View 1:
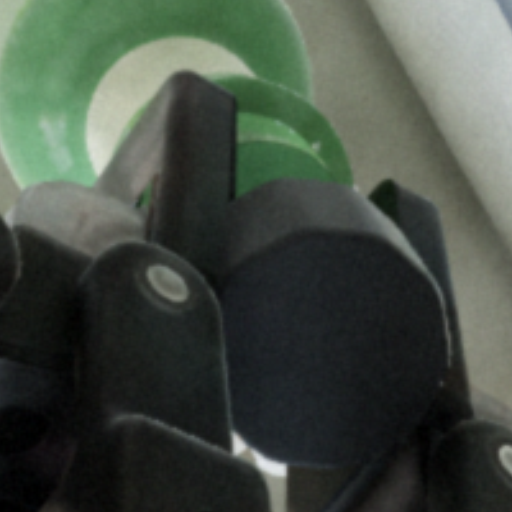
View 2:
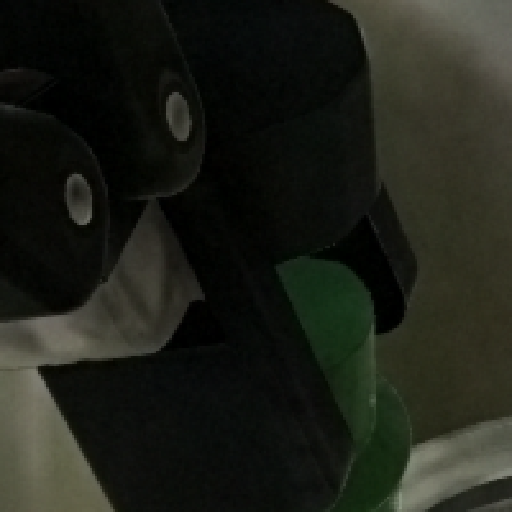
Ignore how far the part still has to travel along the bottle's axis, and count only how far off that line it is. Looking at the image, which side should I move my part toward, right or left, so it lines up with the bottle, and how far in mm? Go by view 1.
Left, 1.0 mm
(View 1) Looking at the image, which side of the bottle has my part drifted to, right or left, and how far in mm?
Right, 1.0 mm
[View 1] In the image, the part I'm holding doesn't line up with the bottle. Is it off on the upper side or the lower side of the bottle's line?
lower
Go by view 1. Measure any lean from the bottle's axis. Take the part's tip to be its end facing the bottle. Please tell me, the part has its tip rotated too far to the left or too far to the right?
Too far to the right.
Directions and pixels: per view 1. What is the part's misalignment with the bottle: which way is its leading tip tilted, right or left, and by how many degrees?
Right, 3 degrees
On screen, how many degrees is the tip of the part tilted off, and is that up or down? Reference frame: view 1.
5°, up
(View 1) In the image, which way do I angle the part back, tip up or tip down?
Tip down
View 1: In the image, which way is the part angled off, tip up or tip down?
Tip up
